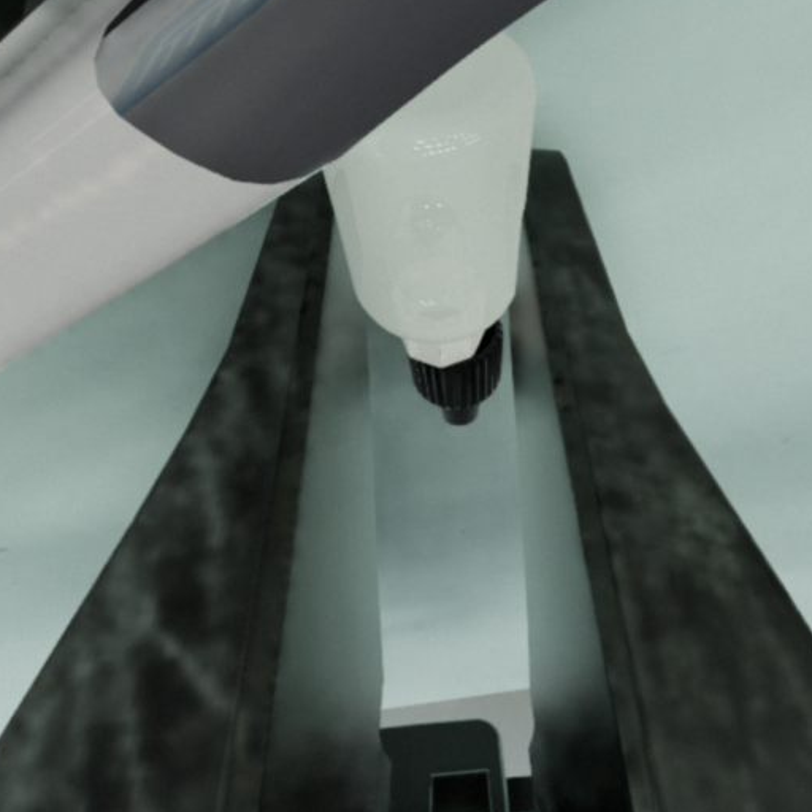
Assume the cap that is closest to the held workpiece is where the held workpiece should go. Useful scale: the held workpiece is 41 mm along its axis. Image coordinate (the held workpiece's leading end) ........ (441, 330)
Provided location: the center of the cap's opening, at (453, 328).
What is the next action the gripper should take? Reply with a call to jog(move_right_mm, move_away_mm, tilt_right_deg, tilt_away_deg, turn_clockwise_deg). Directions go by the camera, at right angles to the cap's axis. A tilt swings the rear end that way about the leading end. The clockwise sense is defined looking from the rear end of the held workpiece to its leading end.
jog(1.7, 8.3, -1, 9, 0)

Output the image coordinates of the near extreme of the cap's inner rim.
(456, 360)

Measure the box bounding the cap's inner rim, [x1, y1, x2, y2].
[411, 299, 495, 360]

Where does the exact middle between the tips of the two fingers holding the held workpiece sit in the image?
(435, 233)

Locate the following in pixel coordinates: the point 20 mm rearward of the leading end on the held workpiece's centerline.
(433, 234)

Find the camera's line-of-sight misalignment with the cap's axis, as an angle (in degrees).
43

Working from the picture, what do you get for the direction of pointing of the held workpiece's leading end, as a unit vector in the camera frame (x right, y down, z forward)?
[-0.02, 0.55, 0.83]

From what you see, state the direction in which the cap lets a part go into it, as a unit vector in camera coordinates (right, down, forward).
[0.01, 0.67, 0.74]

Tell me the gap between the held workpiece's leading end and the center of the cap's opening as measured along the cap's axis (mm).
8

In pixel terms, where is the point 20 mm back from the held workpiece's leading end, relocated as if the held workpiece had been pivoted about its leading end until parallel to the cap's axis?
(430, 216)

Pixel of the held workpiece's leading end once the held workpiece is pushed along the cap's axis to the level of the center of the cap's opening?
(445, 368)

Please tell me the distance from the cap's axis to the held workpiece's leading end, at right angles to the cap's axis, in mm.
9
